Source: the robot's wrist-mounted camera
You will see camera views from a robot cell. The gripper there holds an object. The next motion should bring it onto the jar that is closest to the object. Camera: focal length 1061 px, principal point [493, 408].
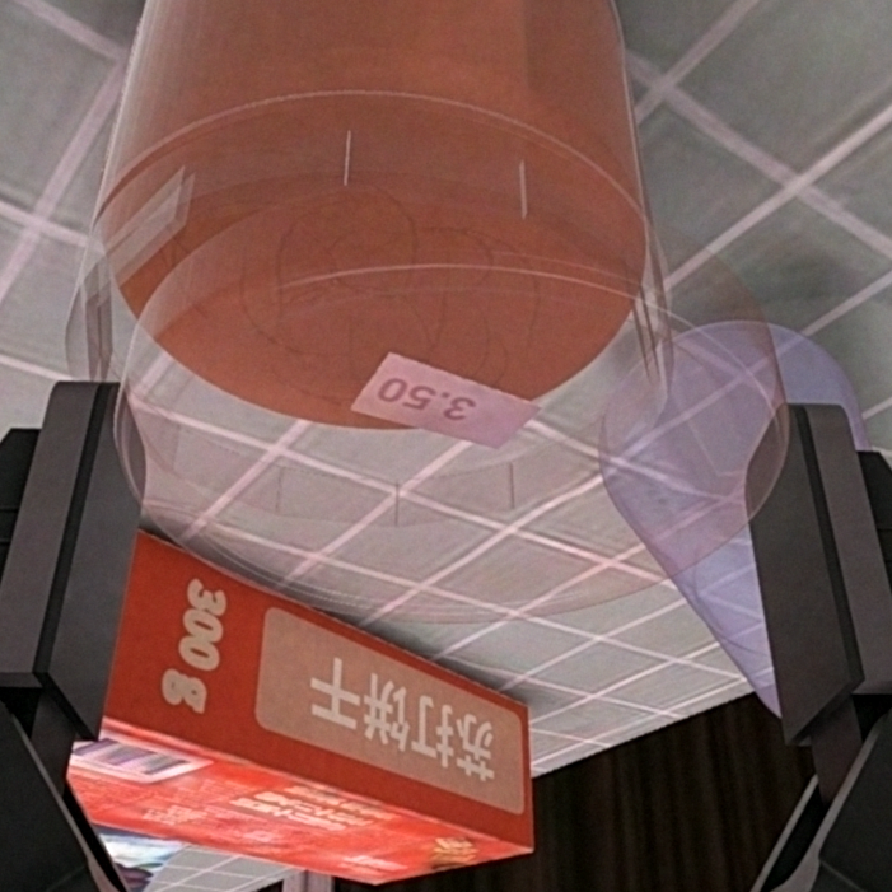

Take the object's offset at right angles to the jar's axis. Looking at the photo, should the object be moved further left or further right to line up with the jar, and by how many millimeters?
Further left, 10 mm

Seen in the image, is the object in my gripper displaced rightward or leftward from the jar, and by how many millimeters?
Rightward, 10 mm

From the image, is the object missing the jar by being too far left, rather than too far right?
No

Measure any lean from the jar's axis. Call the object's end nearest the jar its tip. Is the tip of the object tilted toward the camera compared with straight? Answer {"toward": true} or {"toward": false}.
{"toward": false}

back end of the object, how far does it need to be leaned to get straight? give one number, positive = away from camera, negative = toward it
+2°
